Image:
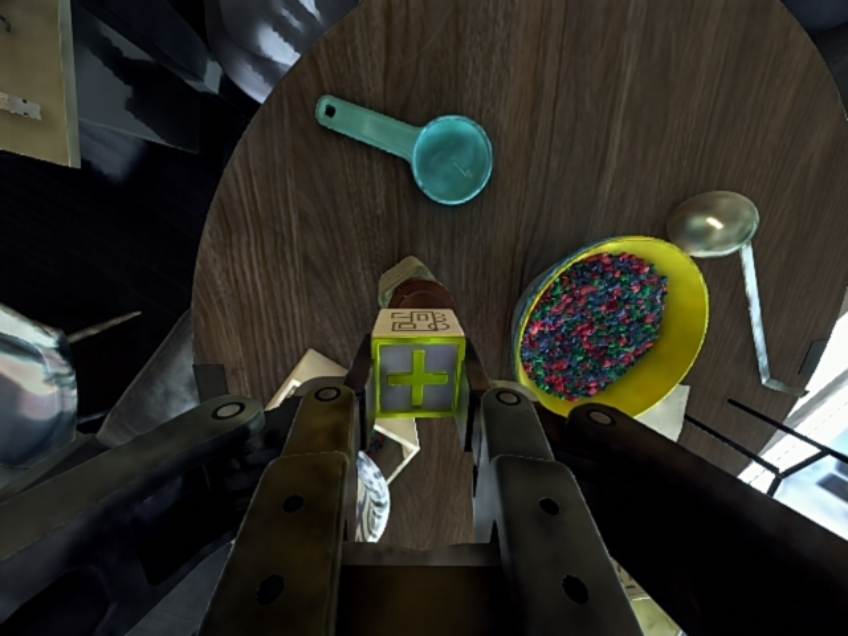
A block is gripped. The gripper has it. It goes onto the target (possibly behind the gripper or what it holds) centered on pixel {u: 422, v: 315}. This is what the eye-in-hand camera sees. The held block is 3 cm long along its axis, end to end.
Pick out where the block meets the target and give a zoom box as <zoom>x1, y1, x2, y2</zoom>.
<zoom>310, 250, 500, 440</zoom>
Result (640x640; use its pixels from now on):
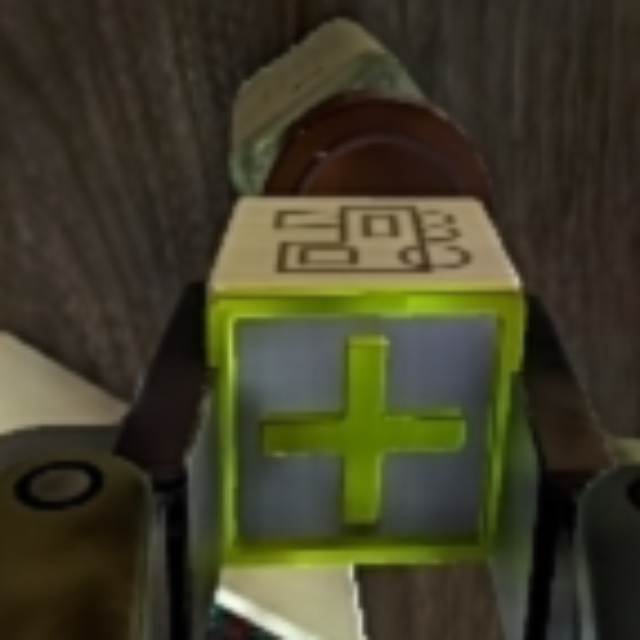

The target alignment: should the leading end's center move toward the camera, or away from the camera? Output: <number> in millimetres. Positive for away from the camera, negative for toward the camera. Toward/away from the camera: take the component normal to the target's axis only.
10.8

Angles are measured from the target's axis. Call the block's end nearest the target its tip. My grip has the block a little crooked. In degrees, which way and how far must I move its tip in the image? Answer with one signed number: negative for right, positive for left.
5.4°

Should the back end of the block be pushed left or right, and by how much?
Right, 5.4°

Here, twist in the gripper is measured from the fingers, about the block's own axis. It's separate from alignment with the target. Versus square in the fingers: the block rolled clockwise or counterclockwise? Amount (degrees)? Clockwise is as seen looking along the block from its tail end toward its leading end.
Counterclockwise, 1.6 degrees

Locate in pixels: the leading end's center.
[357, 311]

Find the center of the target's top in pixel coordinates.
[378, 221]

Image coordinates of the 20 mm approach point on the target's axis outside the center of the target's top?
[394, 257]

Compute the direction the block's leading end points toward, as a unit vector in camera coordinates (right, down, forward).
[-0.04, -0.31, 0.95]

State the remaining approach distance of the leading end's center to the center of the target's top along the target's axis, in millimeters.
Hard to tell at this size: about 57 to 76 mm. A closer look would help.

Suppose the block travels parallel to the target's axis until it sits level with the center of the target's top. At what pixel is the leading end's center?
[320, 182]

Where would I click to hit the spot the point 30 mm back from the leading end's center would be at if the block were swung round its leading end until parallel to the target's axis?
[393, 434]

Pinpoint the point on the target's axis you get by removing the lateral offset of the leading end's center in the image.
[441, 363]
